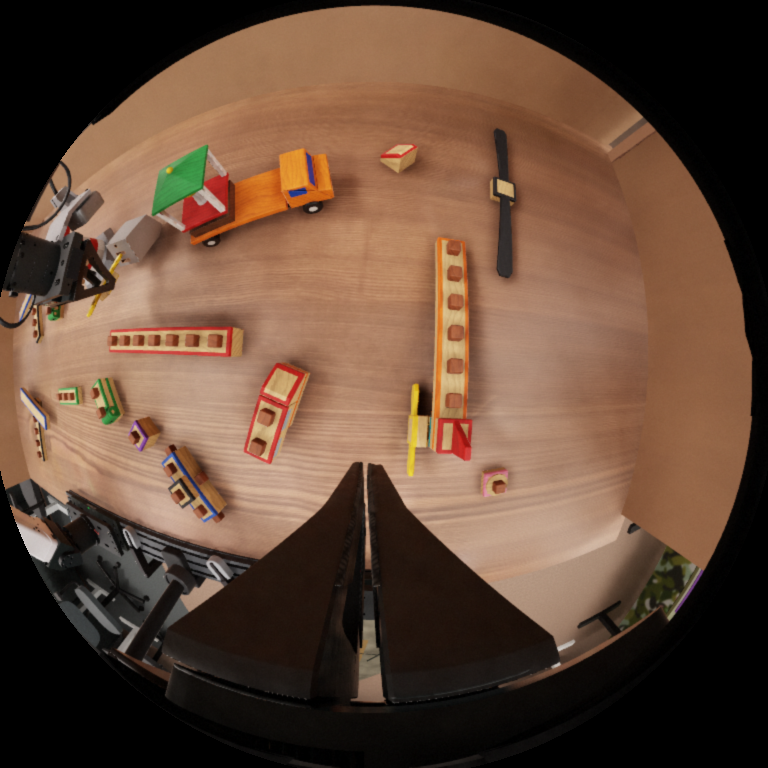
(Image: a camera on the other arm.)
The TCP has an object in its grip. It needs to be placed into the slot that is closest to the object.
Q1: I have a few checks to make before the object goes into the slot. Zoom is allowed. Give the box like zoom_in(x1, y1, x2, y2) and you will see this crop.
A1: zoom_in(60, 210, 160, 310)
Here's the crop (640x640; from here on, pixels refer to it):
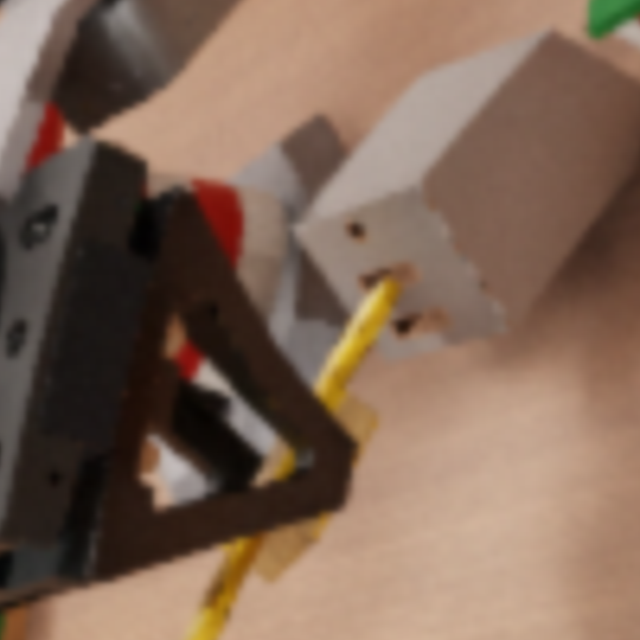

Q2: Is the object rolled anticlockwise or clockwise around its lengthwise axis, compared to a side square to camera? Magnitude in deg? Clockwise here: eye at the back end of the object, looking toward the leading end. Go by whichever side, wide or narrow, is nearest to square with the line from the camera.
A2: Unclear from this view: somewhere between 31.0° clockwise and 0.0°. A closer look or another angle would help.

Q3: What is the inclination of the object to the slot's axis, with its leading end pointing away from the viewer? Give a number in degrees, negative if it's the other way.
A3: 0.4

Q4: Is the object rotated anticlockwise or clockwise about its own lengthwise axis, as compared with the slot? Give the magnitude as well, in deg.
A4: Hard to tell from this view: somewhere between 11.0° anticlockwise and 43.0° anticlockwise. I'd look again from closer, or from another side.

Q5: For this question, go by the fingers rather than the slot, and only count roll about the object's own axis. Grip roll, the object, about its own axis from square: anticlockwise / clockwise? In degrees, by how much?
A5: Hard to tell from this view: probably between 3.0° clockwise and 29.0° anticlockwise. I'd look again from closer, or from another side.

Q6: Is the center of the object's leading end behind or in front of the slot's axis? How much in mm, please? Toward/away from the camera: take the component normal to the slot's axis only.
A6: Can't tell exactly from this view: probably between 10.0 mm in front and 1.0 mm behind. I'd look again from closer, or from another side.

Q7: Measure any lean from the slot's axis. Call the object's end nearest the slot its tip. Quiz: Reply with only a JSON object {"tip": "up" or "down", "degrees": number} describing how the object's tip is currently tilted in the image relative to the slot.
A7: {"tip": "up", "degrees": 4.5}

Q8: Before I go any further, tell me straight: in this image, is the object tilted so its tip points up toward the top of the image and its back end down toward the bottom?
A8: Yes

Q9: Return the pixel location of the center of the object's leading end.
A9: (387, 291)

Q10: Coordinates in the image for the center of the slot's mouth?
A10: (388, 278)

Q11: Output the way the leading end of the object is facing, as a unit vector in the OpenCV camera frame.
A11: [0.02, -0.94, 0.34]

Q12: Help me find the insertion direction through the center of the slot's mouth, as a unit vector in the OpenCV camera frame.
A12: [0.05, -0.91, 0.40]

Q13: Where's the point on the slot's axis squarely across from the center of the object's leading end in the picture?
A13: (381, 287)

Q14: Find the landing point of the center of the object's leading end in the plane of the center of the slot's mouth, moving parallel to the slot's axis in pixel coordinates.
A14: (393, 282)
